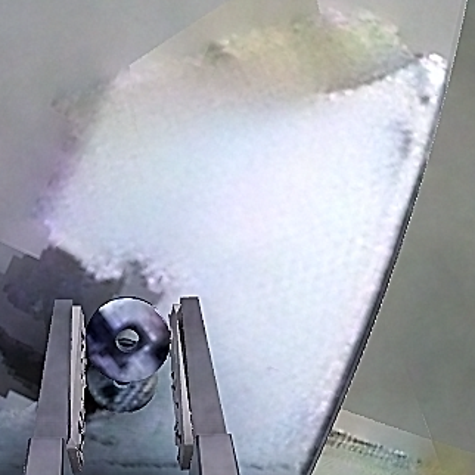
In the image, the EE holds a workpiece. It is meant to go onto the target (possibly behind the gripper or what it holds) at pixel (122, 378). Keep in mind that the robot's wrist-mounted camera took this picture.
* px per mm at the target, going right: 3.3
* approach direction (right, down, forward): [-0.03, 0.23, 0.97]
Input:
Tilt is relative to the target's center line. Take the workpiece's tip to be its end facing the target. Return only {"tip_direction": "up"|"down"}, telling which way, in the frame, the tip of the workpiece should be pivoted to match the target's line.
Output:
{"tip_direction": "down"}
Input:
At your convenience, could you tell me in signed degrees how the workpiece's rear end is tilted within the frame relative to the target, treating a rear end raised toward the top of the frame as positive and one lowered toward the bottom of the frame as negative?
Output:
-5.3°
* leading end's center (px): (127, 336)
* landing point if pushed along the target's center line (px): (127, 334)
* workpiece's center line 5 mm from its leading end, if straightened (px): (127, 337)
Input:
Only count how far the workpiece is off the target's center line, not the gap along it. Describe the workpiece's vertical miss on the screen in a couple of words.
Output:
Too far up
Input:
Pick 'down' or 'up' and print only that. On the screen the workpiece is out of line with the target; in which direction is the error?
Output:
up
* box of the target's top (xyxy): [86, 343, 157, 413]
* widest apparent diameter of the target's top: 72 px
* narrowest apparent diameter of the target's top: 69 px
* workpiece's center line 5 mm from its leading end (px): (127, 338)
